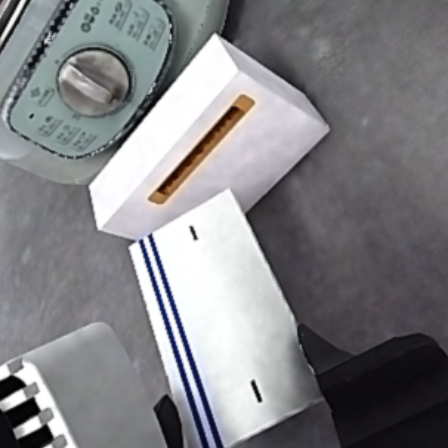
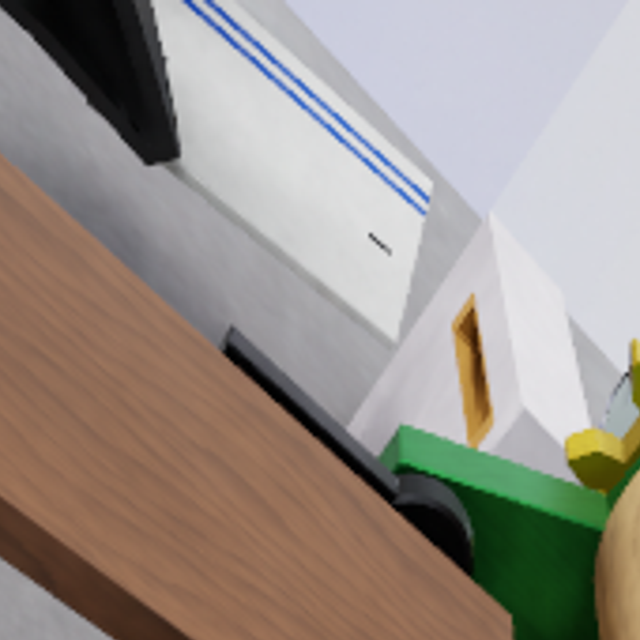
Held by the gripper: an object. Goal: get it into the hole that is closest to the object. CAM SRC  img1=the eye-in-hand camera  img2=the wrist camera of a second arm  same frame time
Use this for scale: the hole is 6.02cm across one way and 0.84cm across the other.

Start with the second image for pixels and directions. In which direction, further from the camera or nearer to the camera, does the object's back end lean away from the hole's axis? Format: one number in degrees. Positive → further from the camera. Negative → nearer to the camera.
+4
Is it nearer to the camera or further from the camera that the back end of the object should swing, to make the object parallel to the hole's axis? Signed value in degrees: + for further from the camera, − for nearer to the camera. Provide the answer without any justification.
-4
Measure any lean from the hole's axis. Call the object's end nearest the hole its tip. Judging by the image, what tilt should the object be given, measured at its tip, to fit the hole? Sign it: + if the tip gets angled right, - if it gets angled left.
-5°
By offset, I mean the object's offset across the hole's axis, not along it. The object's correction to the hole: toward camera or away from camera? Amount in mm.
Toward camera, 23 mm.
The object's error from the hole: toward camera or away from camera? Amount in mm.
Away from camera, 23 mm.
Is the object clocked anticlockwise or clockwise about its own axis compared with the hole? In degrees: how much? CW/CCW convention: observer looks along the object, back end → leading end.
21° clockwise
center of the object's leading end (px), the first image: (180, 218)
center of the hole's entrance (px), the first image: (199, 153)
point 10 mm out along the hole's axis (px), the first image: (205, 166)
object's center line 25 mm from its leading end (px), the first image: (197, 262)
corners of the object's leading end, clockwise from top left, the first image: (129, 245), (228, 187), (231, 191), (133, 248)
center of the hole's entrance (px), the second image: (472, 370)
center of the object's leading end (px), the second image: (412, 267)
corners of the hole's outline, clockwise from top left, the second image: (473, 304), (490, 413), (470, 441), (454, 331)
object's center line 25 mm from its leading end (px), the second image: (341, 206)
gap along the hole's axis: 23 mm
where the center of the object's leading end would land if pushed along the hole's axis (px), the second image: (468, 325)
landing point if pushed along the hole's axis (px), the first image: (168, 184)
